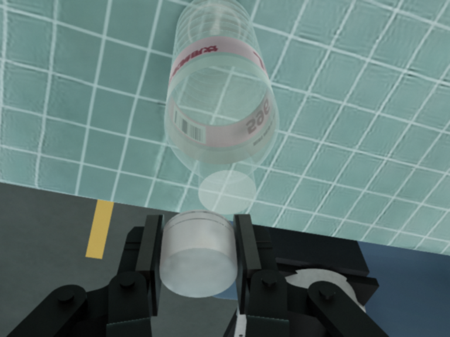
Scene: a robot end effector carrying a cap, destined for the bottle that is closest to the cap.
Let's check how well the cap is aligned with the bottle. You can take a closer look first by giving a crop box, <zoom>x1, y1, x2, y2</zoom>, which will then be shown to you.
<zoom>110, 140, 280, 310</zoom>
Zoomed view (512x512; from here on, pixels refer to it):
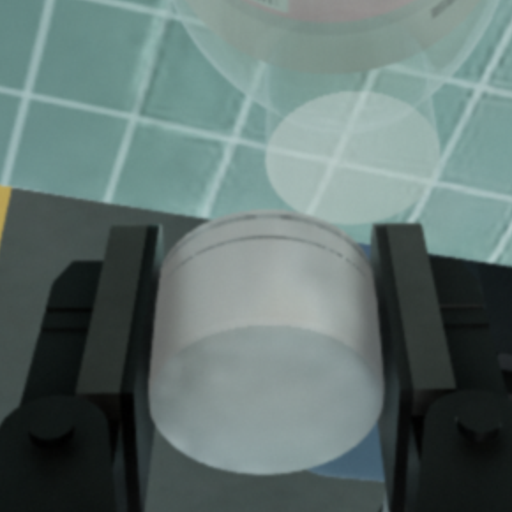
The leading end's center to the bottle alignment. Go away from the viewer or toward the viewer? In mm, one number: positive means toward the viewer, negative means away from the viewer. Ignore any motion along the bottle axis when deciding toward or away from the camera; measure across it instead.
9.0
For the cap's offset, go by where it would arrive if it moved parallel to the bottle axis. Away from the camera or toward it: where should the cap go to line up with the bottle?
Toward it
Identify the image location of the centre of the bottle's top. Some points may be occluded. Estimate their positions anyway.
(353, 160)
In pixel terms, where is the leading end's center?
(266, 287)
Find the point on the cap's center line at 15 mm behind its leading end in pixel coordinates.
(266, 370)
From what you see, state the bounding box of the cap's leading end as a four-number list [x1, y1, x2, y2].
[158, 208, 374, 359]
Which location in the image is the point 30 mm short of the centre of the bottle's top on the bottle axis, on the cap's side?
(364, 309)
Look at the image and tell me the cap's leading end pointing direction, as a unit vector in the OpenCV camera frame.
[-0.05, -0.60, 0.80]
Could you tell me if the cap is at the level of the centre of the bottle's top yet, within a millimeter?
no
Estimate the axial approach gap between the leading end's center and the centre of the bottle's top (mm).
16.7
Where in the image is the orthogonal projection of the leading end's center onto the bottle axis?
(359, 238)
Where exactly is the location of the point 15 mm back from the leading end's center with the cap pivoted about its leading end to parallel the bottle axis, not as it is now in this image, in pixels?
(266, 369)
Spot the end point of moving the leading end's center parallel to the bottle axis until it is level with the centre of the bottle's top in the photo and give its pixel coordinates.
(267, 208)
